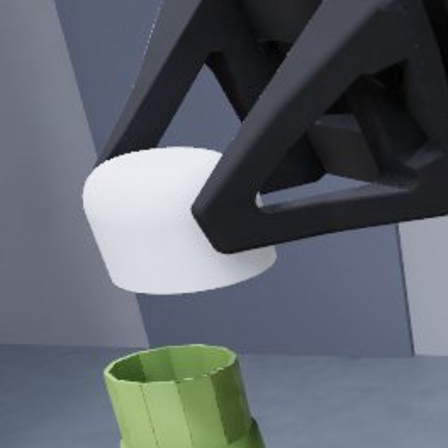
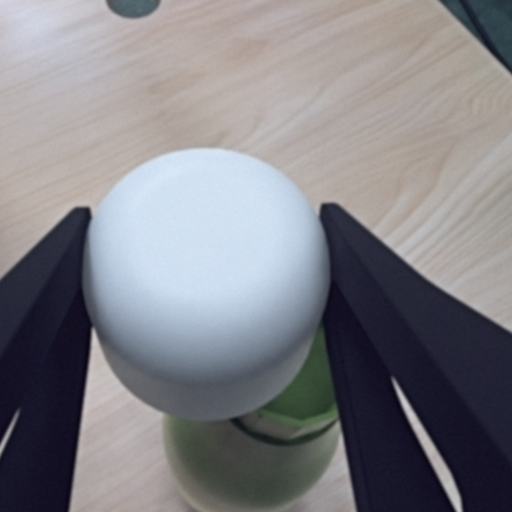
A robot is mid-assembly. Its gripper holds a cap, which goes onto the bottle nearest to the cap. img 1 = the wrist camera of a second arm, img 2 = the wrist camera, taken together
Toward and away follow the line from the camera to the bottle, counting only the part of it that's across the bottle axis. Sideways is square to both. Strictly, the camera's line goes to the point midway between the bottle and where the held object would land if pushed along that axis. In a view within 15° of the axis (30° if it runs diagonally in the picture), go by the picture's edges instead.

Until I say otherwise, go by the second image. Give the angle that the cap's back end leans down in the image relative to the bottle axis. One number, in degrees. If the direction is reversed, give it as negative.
-7

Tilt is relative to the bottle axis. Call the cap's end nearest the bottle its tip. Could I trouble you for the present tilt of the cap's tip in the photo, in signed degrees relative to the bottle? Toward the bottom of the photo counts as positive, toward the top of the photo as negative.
+7°

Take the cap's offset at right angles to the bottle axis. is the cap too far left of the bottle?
yes

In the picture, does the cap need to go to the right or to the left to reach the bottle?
It needs to go to the right.

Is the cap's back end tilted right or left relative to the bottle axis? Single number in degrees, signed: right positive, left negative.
-2

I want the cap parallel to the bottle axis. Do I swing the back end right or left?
right

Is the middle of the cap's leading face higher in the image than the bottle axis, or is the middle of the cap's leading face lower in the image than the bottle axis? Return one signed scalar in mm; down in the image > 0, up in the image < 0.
1.2

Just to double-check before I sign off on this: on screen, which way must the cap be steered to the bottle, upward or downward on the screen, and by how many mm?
Upward, 1.2 mm
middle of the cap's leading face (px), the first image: x=196, y=265
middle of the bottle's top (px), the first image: x=172, y=363
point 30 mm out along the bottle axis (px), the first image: x=147, y=270
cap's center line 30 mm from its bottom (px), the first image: x=161, y=159
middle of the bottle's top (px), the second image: x=295, y=343
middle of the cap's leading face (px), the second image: x=205, y=304
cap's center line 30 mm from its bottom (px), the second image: x=207, y=228
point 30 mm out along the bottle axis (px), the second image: x=319, y=307
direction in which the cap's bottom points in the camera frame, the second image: [-0.02, 0.63, 0.78]
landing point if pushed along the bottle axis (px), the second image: x=198, y=347
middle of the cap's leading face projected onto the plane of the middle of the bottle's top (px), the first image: x=223, y=377

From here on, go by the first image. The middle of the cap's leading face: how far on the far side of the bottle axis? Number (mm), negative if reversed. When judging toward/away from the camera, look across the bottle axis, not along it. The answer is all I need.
-20.1
